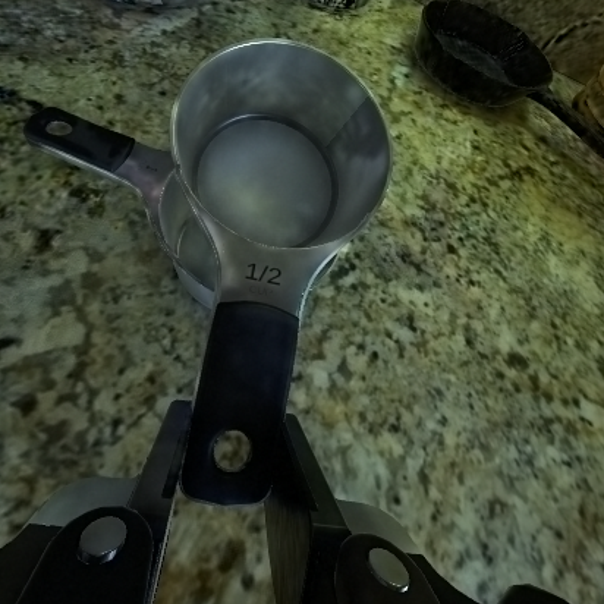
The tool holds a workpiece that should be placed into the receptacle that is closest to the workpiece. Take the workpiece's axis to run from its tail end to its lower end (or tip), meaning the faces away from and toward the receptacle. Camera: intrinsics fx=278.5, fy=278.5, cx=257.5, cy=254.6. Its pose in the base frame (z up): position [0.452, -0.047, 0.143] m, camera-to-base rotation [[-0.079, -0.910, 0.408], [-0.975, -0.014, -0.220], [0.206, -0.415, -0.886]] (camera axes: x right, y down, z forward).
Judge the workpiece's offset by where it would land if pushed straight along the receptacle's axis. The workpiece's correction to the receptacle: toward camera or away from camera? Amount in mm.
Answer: Toward camera, 6.4 mm.
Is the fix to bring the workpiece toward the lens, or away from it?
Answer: Toward the lens, 6.4 mm.
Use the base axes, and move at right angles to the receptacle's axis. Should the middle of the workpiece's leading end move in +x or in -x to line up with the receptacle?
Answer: -x
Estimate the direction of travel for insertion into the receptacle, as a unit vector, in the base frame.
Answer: [0.00, 0.00, -1.00]
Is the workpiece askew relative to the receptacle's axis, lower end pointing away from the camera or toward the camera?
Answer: away
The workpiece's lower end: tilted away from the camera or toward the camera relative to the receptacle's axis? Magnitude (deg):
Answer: away, 16 degrees
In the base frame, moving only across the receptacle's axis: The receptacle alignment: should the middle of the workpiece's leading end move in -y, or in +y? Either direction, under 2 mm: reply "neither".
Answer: +y
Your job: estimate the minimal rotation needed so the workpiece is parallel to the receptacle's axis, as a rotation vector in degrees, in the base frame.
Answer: [3, 16, 0]
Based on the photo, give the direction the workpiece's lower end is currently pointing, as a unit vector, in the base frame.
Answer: [0.27, -0.05, -0.96]
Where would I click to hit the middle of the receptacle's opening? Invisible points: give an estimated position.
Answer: (256, 210)
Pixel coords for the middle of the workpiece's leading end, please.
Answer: (266, 183)
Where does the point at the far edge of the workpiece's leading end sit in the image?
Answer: (289, 122)
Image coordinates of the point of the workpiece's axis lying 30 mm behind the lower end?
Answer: (284, 147)
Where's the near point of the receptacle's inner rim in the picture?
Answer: (225, 293)
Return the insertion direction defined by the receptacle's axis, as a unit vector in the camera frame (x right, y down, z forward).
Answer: [-0.21, 0.42, 0.89]
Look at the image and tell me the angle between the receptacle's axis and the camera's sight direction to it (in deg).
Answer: 36 degrees
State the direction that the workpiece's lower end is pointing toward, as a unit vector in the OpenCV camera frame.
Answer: [-0.17, 0.15, 0.97]
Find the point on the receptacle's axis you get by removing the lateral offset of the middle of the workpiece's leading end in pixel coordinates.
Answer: (261, 194)
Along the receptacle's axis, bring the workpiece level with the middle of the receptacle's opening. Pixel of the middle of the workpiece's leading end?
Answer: (260, 200)
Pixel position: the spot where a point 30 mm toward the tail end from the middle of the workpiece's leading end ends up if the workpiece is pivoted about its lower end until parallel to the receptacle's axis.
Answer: (287, 126)
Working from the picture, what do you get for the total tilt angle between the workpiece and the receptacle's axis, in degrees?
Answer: 16 degrees
